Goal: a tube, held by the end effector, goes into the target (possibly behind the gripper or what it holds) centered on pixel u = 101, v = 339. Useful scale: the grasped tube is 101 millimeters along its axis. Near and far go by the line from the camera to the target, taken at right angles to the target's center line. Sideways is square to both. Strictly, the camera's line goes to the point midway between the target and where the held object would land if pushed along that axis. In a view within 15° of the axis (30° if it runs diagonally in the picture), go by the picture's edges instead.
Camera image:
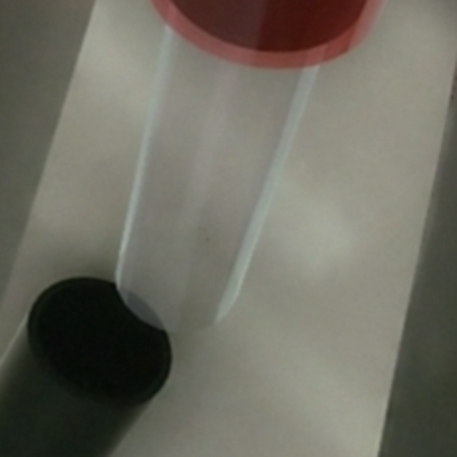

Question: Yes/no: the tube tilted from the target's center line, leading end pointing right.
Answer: yes

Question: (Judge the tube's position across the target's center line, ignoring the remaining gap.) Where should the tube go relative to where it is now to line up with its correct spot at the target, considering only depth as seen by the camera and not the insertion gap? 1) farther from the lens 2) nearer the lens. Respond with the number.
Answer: 2

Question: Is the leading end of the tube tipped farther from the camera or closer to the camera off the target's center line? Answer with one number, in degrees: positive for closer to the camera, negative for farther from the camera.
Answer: -12

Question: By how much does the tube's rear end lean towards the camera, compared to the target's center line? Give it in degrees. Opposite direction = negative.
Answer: 12

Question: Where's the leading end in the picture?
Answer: (176, 278)

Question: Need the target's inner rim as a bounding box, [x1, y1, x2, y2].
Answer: [37, 283, 163, 397]

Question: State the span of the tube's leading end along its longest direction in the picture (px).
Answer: 123

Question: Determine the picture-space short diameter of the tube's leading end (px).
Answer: 103

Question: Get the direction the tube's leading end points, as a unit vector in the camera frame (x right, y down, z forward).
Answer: [-0.07, 0.53, 0.84]

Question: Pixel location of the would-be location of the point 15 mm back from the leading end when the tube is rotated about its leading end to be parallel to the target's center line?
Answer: (255, 164)

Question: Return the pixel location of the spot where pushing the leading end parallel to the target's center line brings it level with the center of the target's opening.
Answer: (137, 336)
